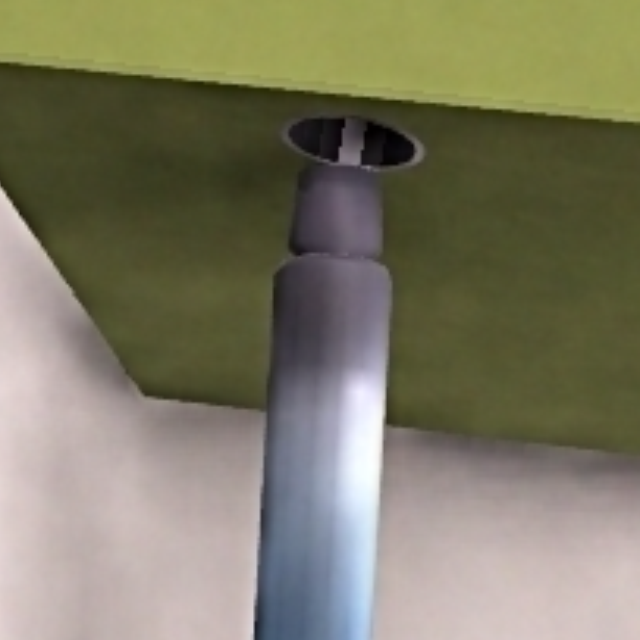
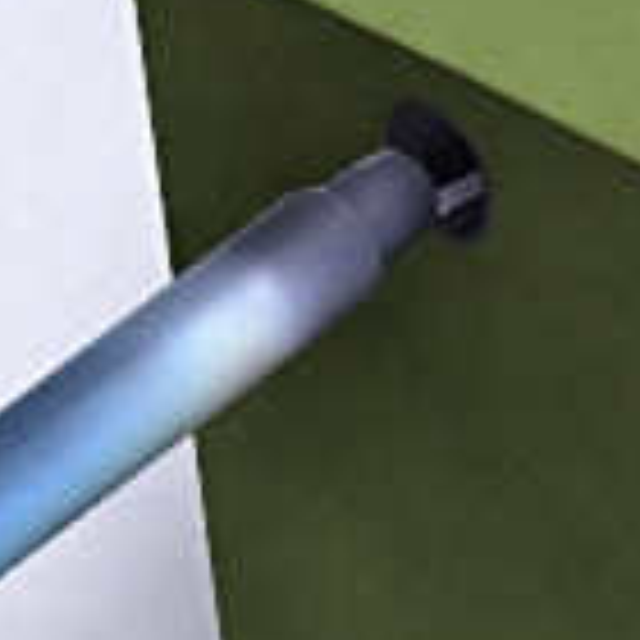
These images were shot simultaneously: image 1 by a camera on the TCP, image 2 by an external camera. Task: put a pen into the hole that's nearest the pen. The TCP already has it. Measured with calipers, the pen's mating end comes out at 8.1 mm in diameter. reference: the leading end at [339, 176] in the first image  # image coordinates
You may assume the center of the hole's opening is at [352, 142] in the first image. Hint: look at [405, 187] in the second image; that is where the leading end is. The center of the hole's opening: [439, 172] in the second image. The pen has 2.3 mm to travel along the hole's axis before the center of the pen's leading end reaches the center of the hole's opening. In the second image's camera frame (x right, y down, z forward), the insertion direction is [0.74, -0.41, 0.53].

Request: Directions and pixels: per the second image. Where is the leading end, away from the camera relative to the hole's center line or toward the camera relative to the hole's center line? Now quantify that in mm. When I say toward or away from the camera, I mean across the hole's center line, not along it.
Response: away, 1 mm
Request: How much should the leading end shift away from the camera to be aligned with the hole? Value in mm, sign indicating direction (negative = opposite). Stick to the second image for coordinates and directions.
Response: -1
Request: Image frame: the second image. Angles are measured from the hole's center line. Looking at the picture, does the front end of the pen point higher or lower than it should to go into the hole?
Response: higher
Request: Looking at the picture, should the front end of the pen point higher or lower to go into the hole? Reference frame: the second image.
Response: lower
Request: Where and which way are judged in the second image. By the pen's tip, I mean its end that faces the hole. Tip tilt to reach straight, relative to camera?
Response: 2° toward the camera.
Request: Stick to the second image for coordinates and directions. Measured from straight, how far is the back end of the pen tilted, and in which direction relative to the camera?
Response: 2°, toward the camera
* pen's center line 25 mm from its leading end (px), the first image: [317, 543]
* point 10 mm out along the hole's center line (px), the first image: [327, 286]
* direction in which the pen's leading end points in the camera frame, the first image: [0.06, -1.00, -0.03]
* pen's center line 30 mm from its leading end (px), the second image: [72, 438]
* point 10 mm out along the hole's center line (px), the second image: [317, 239]
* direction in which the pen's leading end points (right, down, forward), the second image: [0.66, -0.51, 0.55]
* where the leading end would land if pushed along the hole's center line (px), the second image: [433, 172]
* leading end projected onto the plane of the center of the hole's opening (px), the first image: [344, 143]
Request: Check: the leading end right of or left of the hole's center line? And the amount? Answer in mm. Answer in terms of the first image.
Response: left, 1 mm
